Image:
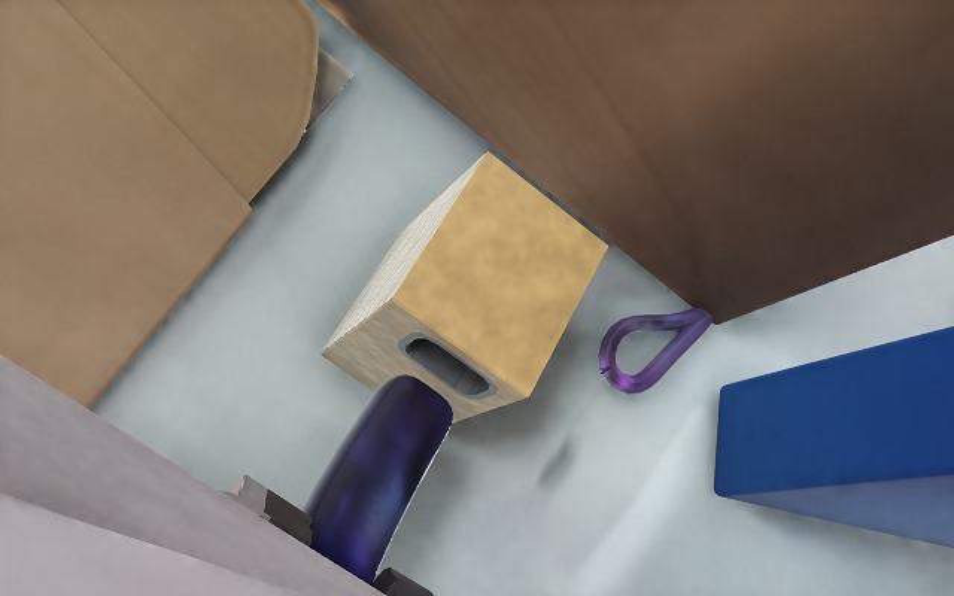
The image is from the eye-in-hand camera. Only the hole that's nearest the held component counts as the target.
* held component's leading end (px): [423, 390]
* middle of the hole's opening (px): [446, 367]
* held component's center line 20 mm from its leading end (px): [377, 470]
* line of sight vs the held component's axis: 67 deg
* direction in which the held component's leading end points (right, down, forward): [0.43, -0.75, 0.50]
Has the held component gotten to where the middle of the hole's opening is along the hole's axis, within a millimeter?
no
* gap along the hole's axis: 7 mm
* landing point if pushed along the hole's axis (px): [439, 363]
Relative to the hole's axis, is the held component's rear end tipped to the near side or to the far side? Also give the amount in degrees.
near side, 4 deg
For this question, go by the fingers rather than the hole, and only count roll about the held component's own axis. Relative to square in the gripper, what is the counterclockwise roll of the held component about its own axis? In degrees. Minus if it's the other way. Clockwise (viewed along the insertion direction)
-2
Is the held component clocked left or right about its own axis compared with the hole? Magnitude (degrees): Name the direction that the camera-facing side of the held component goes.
right, 1 deg
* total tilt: 4 deg
